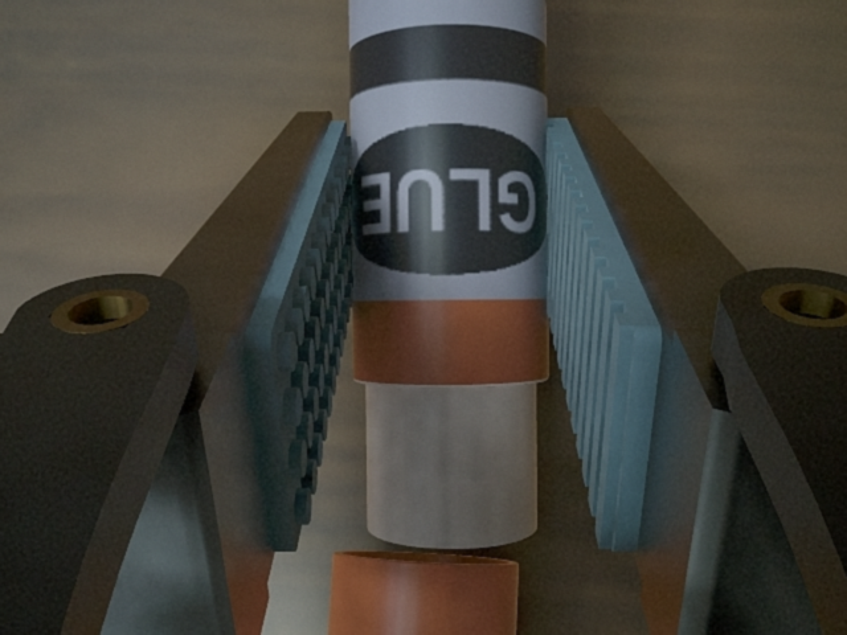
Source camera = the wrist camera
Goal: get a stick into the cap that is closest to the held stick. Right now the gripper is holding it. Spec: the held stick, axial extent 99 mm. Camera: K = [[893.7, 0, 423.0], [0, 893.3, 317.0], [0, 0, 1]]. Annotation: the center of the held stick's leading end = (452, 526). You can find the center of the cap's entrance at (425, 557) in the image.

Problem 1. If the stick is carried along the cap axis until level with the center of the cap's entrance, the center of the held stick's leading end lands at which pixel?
(450, 561)
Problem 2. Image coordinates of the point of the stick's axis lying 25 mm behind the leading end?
(450, 341)
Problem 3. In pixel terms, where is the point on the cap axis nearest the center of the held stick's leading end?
(427, 524)
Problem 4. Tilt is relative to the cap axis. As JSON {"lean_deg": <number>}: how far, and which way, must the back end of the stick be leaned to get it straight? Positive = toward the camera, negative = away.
{"lean_deg": -13}
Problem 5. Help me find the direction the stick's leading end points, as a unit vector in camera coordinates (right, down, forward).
[0.01, 1.00, 0.02]
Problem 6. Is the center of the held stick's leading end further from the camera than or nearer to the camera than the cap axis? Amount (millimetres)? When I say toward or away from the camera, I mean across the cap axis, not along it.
Hard to tell from this view: probably between 15.0 mm nearer and 0.0 mm. A closer look or another angle would help.
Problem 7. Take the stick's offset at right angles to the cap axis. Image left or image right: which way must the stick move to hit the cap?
Image left
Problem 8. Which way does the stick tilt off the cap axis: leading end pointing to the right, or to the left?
Right
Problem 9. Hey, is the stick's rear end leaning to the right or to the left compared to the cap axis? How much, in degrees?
3° left
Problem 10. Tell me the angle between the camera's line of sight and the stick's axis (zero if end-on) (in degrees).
76
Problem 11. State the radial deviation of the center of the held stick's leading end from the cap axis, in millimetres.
6.9
